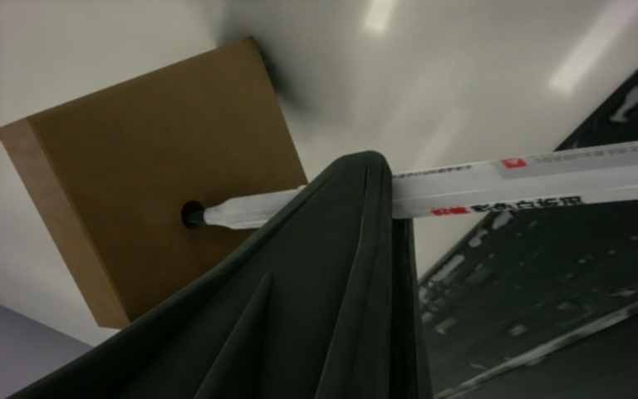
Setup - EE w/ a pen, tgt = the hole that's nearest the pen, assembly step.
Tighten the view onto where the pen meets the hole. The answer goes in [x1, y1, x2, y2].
[160, 150, 290, 280]
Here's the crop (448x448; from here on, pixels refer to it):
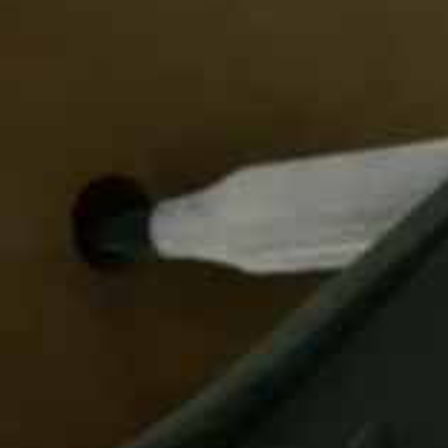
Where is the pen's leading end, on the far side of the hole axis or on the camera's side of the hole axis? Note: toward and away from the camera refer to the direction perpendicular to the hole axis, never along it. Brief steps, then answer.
Leading end at (96, 236), hole at (115, 225)
Gap along the axis ≈ 1.1 mm
Pushed straight in, it lands at (87, 237)
Its miss has a component of 28.2 px towards the camera
Scale that way ≈ 10.37 px/mm
Offset = 28.2 / 10.37 = 2.7 mm
Answer: camera's side
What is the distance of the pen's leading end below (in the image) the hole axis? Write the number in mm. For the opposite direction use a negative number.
0.8
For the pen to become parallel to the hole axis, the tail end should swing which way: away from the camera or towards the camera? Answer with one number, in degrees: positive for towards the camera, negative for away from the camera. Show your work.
Leading end at (96, 236)
20 mm back along its center line: (309, 214)
If it were straight, that would be at (264, 221)
The difference has a component of 51.7 px away from the camera
At about 10.31 px/mm, that's 51.7 / 10.31 = 5.0 mm
Its tail end leans asin(5.0 / 20) = 14° that way, so its leading end points towards the camera
Answer: 14
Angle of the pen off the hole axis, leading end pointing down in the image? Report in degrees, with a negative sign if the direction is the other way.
1
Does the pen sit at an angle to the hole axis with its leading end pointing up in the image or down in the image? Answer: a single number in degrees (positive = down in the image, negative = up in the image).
1
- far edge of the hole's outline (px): (156, 221)
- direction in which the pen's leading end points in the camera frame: [-0.89, 0.10, 0.45]
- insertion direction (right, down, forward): [-0.75, 0.08, 0.66]
